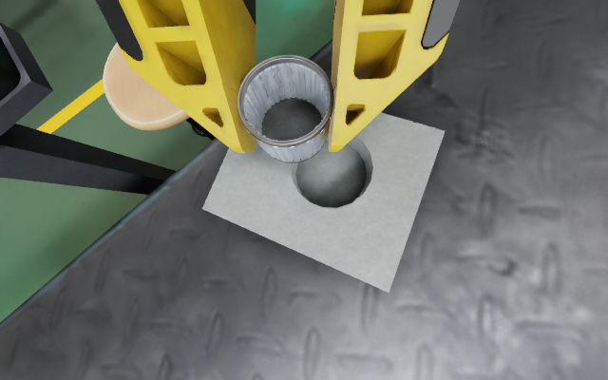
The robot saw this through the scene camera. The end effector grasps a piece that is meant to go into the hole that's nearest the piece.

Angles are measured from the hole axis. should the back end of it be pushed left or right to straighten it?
left
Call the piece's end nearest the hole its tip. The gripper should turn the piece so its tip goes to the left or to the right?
So the tip goes to the right.
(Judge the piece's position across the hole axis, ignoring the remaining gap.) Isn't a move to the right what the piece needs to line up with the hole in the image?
Yes
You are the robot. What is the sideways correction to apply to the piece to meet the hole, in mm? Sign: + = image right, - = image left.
+12.3 mm
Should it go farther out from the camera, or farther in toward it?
Farther in toward the camera, 20.0 mm.
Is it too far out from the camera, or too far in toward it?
Too far out from the camera, 20.0 mm.
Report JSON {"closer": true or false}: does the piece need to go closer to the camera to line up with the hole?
{"closer": true}
